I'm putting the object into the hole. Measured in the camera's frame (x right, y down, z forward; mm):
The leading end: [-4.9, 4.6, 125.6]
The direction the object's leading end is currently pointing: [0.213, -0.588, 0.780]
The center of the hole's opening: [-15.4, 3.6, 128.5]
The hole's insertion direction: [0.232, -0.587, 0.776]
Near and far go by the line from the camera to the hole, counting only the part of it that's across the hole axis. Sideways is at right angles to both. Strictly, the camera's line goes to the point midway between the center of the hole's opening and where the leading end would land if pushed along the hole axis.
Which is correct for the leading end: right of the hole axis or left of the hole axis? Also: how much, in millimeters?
right, 9.7 mm
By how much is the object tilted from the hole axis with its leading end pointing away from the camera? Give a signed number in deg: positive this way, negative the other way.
1
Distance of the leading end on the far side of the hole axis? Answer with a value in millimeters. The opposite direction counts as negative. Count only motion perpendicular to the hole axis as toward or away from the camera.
-5.1
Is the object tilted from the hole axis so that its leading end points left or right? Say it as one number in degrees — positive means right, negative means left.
-1
